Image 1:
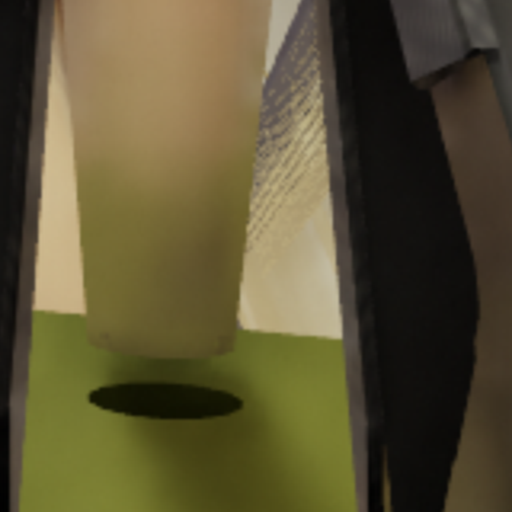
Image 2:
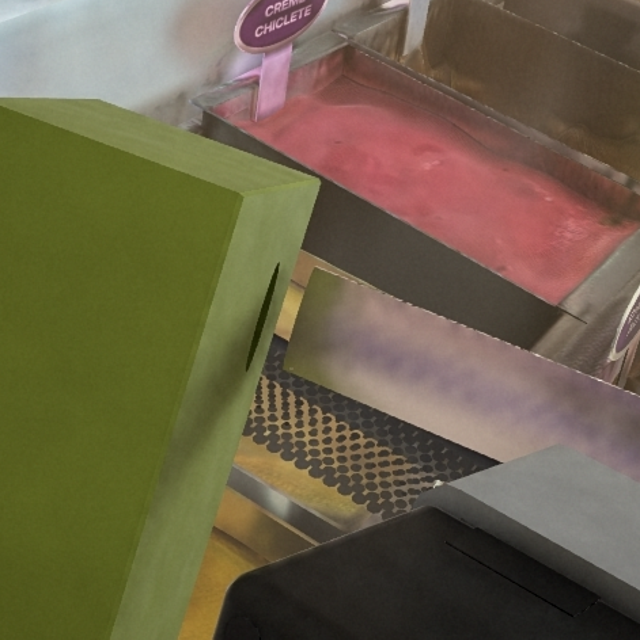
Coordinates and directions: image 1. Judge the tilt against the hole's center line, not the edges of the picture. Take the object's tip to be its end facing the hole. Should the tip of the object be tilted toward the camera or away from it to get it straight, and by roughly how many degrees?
Toward the camera, 5°

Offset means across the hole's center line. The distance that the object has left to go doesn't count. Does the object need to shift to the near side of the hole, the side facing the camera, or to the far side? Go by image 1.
near
